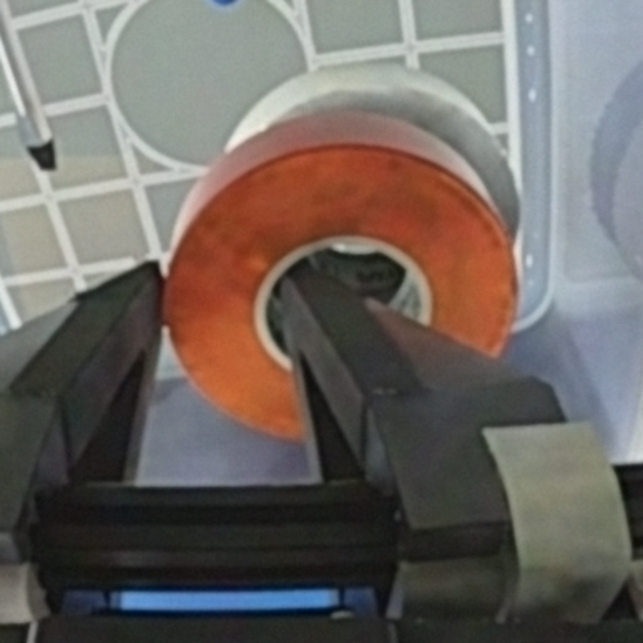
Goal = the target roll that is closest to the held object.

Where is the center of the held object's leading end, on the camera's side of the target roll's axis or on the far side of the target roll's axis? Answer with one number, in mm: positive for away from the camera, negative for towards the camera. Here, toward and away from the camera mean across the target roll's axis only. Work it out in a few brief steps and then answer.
Leading end at x=337, y=266, target roll at x=370, y=233
Gap along the axis ≈ 11.3 mm
Pushed straight on, it lands at x=334, y=240
Its miss has a component of 1.0 px away from the camera
Scale that way ≈ 3.66 px/mm
Offset = 1.0 / 3.66 = 0.3 mm
Answer: 0.3

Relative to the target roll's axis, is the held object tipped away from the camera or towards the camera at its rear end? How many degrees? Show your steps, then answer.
If it were straight, the held object would be seen about 33° from end-on
It's seen about 32° from end-on
Its rear end leans 33 - 32 = 1° towards the camera, so its leading end points away from the camera
Answer: towards, 1 deg

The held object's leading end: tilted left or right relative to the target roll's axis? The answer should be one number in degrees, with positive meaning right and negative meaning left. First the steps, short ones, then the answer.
Leading end at x=337, y=266
10 mm back along its center line: x=340, y=290
If it were straight, that would be at x=340, y=291
The difference has a component of 0.5 px right
At about 4.71 px/mm, that's 0.5 / 4.71 = 0.1 mm
Its rear end leans asin(0.1 / 10) = 1° that way, so its leading end points left
Answer: -1

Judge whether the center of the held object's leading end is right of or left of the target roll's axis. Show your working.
Leading end at x=337, y=266, target roll at x=370, y=233
Gap along the axis ≈ 11.3 mm
Pushed straight on, it lands at x=334, y=240
Its miss has a component of 36.4 px left
Scale that way ≈ 4.25 px/mm
Offset = 36.4 / 4.25 = 8.6 mm
Answer: left
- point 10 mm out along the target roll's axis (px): x=374, y=256
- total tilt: 1 deg
